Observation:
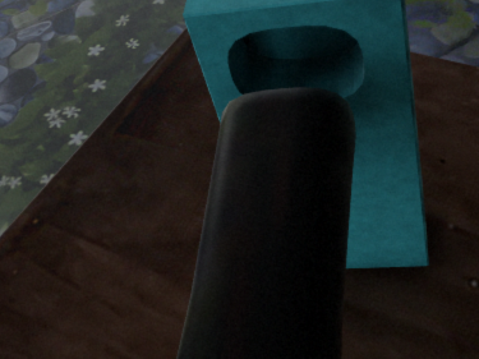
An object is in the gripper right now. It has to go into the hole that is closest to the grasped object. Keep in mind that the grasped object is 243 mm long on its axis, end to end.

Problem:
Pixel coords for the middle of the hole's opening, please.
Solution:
(295, 67)
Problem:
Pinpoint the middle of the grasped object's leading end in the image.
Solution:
(288, 123)
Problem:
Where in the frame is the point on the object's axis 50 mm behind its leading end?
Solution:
(267, 305)
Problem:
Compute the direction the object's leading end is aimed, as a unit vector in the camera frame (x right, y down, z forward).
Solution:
[0.13, -0.60, 0.79]
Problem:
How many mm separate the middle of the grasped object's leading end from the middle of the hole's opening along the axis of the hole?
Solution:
14.1 mm
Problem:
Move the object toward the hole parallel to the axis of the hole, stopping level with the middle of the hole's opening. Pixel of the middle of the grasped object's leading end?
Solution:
(292, 80)
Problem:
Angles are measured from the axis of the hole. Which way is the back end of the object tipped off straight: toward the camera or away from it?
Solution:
The back end is tipped toward the camera.
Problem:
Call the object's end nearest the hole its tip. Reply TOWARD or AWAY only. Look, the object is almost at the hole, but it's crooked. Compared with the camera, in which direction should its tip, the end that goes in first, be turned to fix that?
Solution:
TOWARD
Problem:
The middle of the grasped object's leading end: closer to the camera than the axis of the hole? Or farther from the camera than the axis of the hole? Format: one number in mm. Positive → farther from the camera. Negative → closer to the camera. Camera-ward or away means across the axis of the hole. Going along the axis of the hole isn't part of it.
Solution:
3.9
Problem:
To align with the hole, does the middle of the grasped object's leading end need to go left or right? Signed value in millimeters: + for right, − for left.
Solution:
0.4
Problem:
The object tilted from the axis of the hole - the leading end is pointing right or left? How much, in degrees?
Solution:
right, 1°
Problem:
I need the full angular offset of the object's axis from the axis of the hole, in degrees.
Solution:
8°
